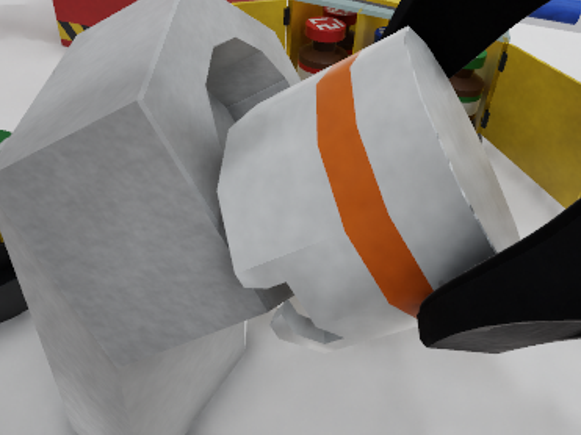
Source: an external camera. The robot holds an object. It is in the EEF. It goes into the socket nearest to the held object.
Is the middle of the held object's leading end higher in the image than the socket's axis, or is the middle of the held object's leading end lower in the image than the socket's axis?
Lower

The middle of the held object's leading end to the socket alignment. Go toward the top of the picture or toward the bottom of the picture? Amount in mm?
Up, 26.7 mm

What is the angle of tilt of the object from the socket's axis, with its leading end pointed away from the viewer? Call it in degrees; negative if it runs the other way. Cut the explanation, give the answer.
6

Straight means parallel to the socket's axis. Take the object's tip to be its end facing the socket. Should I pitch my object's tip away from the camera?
No.

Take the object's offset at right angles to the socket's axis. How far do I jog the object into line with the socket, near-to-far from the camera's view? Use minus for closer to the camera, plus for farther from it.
+18.6 mm

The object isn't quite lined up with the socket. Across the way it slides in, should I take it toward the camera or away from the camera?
away
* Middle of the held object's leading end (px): (303, 211)
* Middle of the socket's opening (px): (273, 126)
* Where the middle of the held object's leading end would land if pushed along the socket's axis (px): (279, 221)
